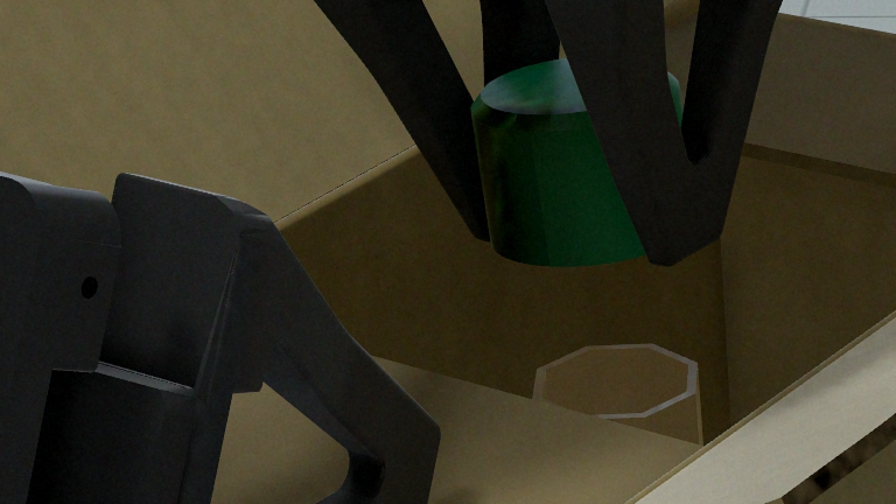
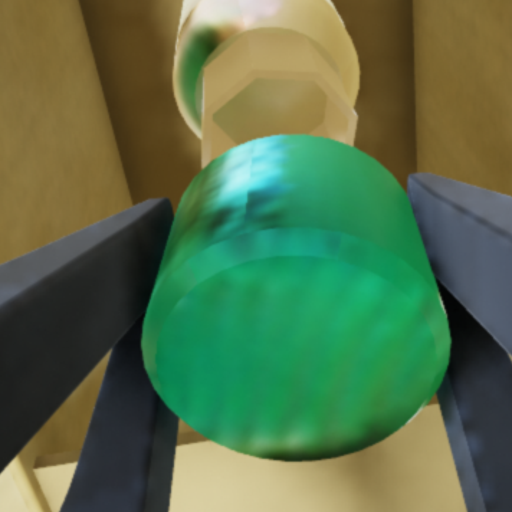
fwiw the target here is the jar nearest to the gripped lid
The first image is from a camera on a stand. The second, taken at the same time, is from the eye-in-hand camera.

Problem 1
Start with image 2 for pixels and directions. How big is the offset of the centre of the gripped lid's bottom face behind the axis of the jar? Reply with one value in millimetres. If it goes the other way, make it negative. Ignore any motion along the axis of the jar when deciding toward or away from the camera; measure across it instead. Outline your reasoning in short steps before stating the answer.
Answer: Image 2: leading end at (294, 242), jar at (278, 142)
Image 1: leading end at (593, 229), jar at (615, 380)
Let g be the gap along the axis, d the offset away from image 2's camera, and s the offset to the right in image 2
s ≈ -0.8 mm
In image 2 it looks 13.2 mm out along the axis: 0.45 g + 0.89 d + 0.01 s = 13.2
In image 1 it looks 22.7 mm out along the axis: 0.9 g - 0.37 d - 0.24 s = 22.7
Solving: g = 25.8 mm, d = 1.8 mm
Final answer: 1.8
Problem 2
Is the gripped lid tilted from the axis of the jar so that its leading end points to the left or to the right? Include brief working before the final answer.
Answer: Leading end at (294, 242)
20 mm back along its center line: (299, 348)
If it were straight, that would be at (317, 350)
The difference has a component of 17.3 px to the left
At about 9.53 px/mm, that's 17.3 / 9.53 = 1.8 mm
Its rear end leans asin(1.8 / 20) = 5° that way, so its leading end points to the right
Final answer: Right
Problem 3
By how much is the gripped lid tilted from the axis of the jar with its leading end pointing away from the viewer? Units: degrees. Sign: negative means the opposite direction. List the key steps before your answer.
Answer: Leading end at (294, 242)
20 mm back along its center line: (299, 348)
If it were straight, that would be at (317, 350)
The difference has a component of 5.4 px toward the viewer
At about 7.1 px/mm, that's 5.4 / 7.1 = 0.8 mm
Its rear end leans asin(0.8 / 20) = 2° that way, so its leading end points away from the viewer
Final answer: 2
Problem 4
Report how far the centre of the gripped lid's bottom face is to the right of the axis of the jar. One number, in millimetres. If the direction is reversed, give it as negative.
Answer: -0.8
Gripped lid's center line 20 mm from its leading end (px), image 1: (577, 103)
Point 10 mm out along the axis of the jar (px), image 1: (611, 321)
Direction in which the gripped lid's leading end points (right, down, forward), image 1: [0.13, 0.94, 0.33]
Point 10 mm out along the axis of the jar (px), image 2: (285, 172)
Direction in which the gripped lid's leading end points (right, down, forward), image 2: [0.01, -0.45, 0.89]
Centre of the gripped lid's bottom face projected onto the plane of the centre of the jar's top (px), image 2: (276, 153)
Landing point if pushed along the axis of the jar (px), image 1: (604, 383)
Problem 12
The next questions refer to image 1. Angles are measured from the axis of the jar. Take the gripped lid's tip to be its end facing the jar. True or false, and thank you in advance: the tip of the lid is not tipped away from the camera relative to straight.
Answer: True
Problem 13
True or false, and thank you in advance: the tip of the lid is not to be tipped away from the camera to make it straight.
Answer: False
